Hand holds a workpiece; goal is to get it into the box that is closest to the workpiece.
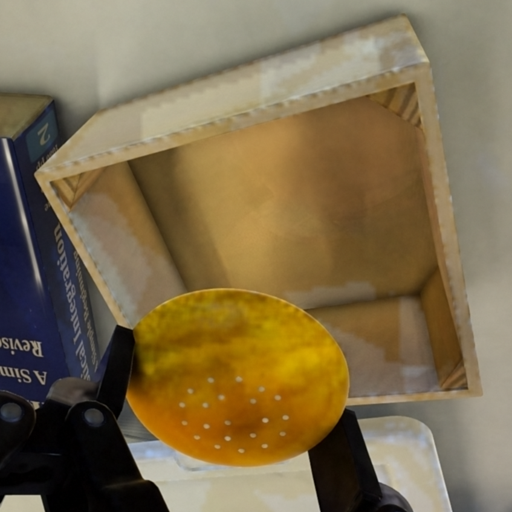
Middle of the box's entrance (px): (264, 288)
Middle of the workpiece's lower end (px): (233, 370)
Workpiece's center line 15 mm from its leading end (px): (229, 407)
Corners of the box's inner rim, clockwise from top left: (49, 180), (415, 78), (469, 390), (176, 411)
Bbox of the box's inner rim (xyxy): [49, 78, 469, 411]
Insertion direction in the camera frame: [0.22, -0.54, 0.81]
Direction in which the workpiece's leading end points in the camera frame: [0.14, -0.54, 0.83]
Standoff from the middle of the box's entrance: 31.1 mm
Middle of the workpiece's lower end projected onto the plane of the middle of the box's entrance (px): (246, 310)
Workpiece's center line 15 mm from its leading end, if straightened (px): (225, 406)

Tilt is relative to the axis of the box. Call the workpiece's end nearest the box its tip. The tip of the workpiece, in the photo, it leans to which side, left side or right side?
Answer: left

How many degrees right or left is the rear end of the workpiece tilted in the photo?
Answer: 5° right.

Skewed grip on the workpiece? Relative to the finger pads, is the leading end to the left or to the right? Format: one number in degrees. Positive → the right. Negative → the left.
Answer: +3

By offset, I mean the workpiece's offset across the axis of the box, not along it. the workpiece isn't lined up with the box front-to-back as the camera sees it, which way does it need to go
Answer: forward, toward the camera

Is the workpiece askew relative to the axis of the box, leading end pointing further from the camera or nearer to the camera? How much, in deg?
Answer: 1° further

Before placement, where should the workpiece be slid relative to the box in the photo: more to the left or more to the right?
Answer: It should be slid more to the right.

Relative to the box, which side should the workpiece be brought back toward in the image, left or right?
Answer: Right
